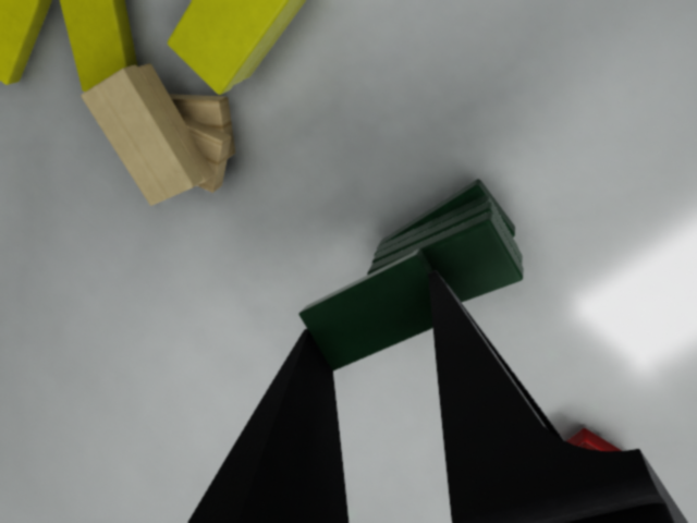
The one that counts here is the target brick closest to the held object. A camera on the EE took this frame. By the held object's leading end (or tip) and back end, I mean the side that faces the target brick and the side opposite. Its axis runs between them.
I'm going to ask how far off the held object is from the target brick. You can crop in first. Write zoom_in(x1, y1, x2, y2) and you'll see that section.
zoom_in(180, 70, 610, 500)
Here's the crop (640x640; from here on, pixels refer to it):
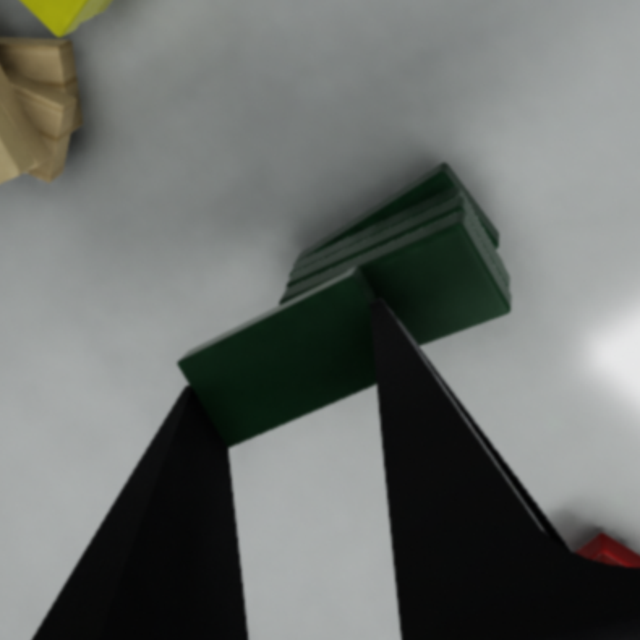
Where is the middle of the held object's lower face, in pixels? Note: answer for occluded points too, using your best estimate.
(294, 354)
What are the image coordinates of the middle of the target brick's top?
(388, 309)
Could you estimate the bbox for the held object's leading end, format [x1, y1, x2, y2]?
[187, 265, 411, 434]
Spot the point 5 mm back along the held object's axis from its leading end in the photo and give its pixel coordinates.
(288, 363)
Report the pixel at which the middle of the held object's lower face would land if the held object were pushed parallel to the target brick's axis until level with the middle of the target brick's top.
(302, 337)
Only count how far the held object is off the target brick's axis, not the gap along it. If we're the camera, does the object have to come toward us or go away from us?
toward us
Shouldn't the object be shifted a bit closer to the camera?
Yes
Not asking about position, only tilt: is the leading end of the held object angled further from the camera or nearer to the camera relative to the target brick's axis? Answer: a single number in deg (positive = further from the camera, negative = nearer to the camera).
12
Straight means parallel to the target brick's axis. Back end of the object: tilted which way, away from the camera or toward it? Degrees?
Toward the camera, 12°
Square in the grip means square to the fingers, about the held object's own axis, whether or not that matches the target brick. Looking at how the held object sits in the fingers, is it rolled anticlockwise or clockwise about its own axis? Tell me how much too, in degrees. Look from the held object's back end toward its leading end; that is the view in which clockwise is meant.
anticlockwise, 1°
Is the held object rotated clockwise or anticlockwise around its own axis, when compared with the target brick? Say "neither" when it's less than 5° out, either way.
neither
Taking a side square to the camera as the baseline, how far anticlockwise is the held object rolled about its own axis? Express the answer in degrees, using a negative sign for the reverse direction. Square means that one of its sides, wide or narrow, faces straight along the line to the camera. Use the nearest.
-29
